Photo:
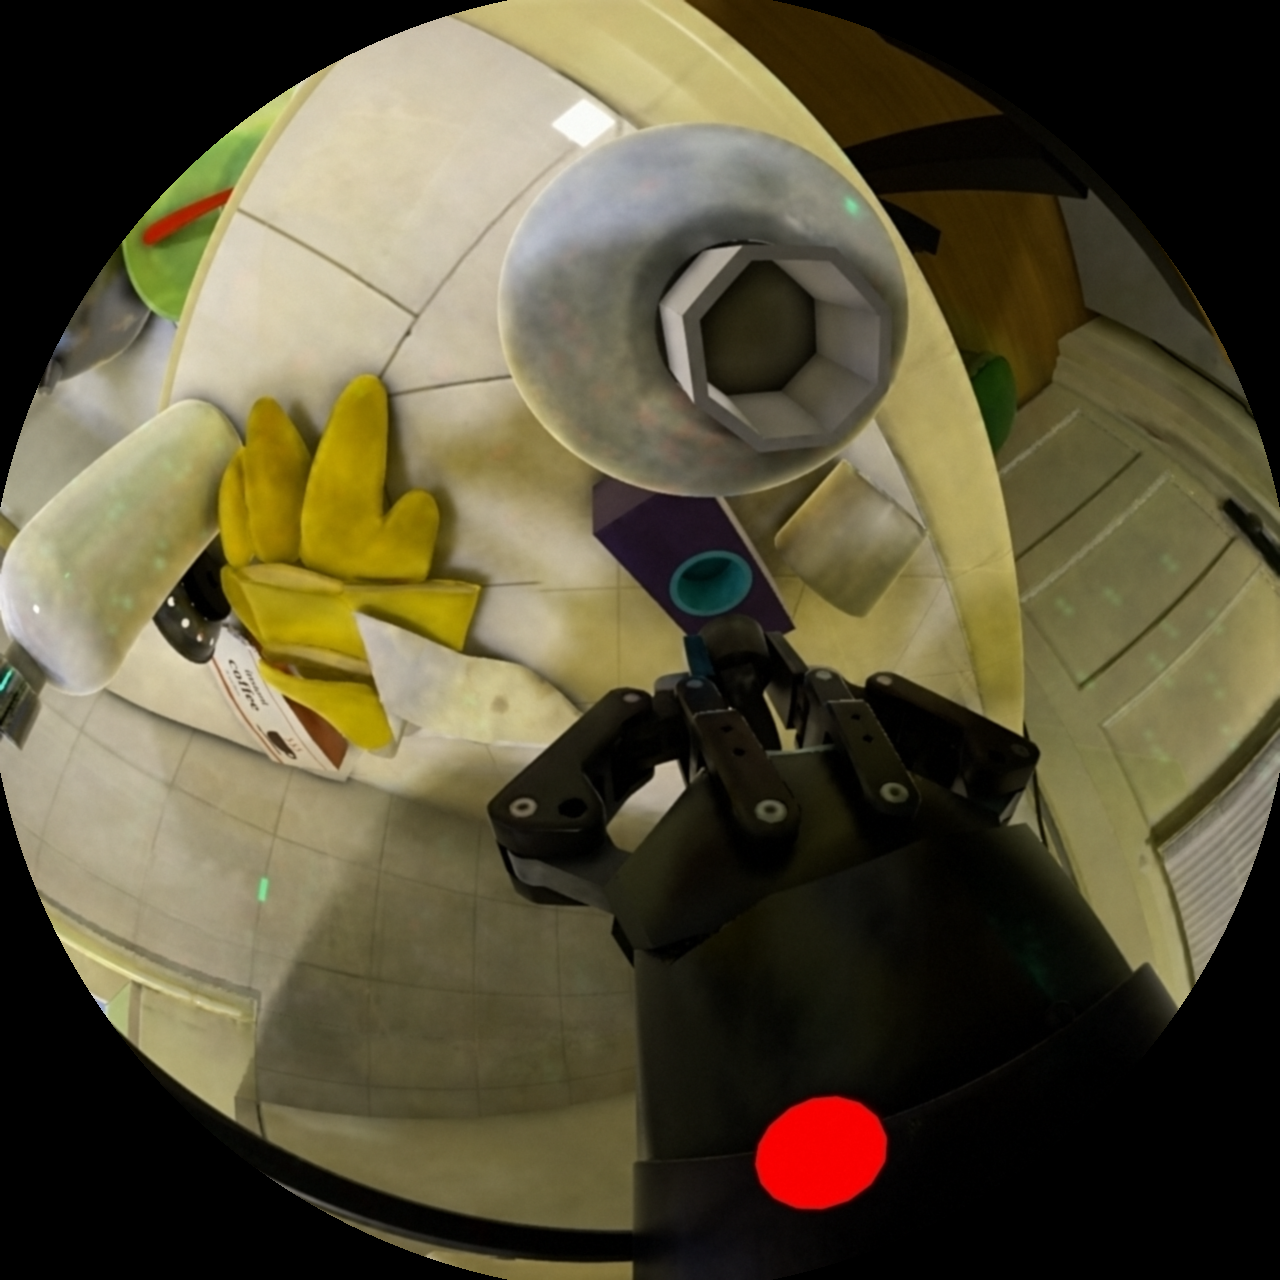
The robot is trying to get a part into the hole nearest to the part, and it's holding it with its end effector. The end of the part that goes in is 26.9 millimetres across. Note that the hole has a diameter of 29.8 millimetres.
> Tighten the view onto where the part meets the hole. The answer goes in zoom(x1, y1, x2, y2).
zoom(550, 480, 840, 770)
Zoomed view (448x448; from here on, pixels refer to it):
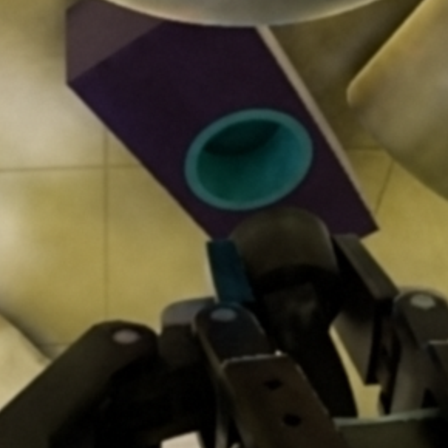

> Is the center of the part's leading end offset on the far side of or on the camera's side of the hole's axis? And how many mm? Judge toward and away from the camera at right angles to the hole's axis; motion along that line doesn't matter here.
5.0 mm to the far side

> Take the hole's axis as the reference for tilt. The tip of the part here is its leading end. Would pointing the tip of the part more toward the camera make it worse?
No

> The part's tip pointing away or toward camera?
away

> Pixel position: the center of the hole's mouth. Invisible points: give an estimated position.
[249, 162]

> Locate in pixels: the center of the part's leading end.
[276, 247]

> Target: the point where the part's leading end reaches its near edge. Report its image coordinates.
[264, 207]

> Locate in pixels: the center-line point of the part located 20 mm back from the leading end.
[291, 303]

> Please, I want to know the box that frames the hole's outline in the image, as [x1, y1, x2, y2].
[196, 118, 301, 202]

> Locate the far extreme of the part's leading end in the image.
[287, 283]

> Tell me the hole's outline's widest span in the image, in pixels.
107

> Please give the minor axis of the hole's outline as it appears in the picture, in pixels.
79

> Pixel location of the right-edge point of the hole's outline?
[301, 146]

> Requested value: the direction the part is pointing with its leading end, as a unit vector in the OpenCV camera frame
[-0.03, -0.65, 0.76]

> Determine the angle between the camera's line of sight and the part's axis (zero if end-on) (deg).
42

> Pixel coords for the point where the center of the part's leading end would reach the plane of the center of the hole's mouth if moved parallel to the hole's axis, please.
[254, 174]

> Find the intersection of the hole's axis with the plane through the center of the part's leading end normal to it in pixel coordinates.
[271, 235]

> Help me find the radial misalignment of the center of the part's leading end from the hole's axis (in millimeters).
5.0
